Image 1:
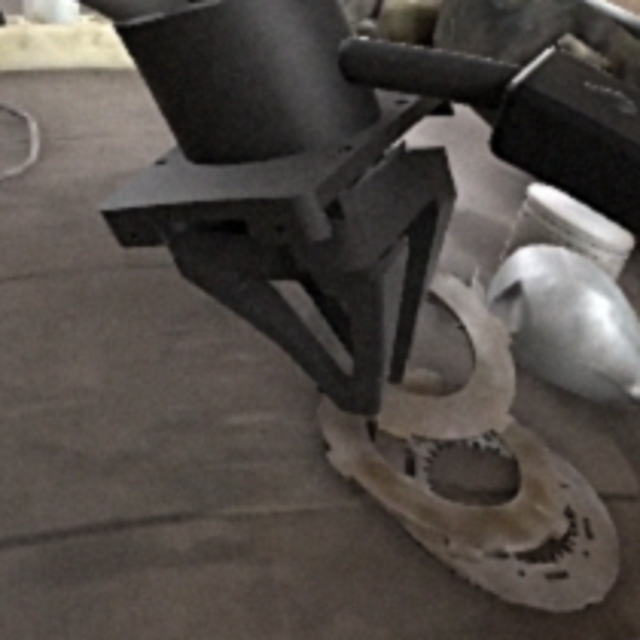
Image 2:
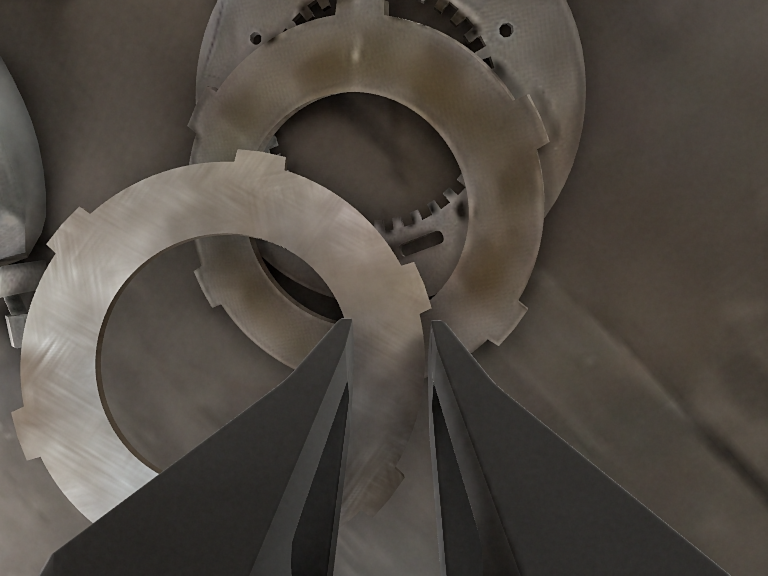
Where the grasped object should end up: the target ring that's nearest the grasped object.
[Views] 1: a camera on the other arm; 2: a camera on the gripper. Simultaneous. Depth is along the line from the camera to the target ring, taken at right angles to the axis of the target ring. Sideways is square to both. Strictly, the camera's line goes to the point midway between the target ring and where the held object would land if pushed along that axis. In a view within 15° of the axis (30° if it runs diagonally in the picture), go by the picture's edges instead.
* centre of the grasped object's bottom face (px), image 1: [400, 332]
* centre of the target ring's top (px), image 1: [447, 447]
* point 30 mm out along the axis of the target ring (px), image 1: [475, 386]
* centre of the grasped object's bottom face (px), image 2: [226, 358]
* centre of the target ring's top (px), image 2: [349, 214]
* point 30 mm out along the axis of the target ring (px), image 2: [305, 220]
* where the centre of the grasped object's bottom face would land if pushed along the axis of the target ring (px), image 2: [267, 334]
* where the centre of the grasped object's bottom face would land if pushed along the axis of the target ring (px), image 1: [385, 375]
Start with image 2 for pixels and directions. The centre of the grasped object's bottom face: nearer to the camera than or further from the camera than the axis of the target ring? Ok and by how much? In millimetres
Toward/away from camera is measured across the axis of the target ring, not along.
further, 36.7 mm
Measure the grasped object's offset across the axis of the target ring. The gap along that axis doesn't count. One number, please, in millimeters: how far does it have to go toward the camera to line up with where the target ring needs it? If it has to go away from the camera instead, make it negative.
+36.7 mm
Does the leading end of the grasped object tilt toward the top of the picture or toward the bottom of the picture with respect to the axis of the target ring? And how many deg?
down, 8 degrees
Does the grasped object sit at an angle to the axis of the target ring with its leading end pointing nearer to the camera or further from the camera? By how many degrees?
further, 18 degrees
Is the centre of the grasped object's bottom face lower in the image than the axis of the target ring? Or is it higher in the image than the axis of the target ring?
lower
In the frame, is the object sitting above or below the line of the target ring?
Below
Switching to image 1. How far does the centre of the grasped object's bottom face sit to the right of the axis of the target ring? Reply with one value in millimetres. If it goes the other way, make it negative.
-31.0
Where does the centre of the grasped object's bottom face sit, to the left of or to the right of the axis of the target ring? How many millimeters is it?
left, 31.0 mm
